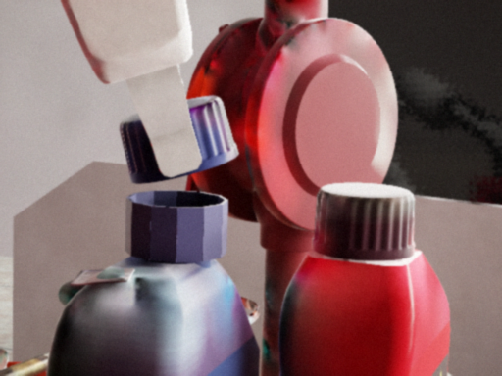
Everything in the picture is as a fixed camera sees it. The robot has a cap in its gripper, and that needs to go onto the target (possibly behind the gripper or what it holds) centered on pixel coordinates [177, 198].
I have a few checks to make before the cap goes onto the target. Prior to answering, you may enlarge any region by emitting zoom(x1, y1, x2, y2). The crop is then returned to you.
zoom(100, 90, 280, 270)
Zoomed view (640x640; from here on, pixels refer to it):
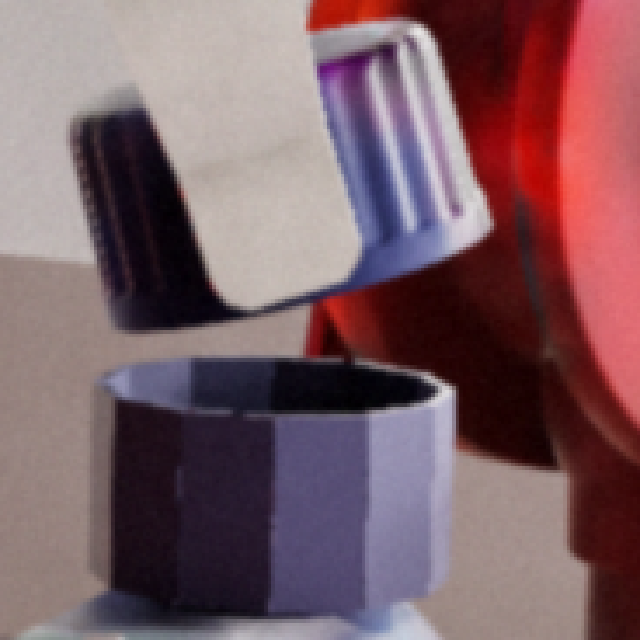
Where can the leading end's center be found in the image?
[300, 273]
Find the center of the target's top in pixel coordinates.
[274, 385]
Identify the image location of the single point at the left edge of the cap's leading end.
[108, 322]
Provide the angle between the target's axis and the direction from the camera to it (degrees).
80
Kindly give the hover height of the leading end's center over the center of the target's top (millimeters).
10
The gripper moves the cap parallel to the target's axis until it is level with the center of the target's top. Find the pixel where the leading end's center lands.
[298, 355]
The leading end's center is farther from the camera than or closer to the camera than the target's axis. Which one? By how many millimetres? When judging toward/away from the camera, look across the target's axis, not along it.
Can't tell exactly from this view: probably between 16 mm farther and 27 mm farther. I'd look again from closer, or from another side.
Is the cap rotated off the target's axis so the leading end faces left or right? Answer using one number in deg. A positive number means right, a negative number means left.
16
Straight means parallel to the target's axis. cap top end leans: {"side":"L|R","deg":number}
{"side":"L","deg":16}
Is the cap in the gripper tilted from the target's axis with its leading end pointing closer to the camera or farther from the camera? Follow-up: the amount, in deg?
0°
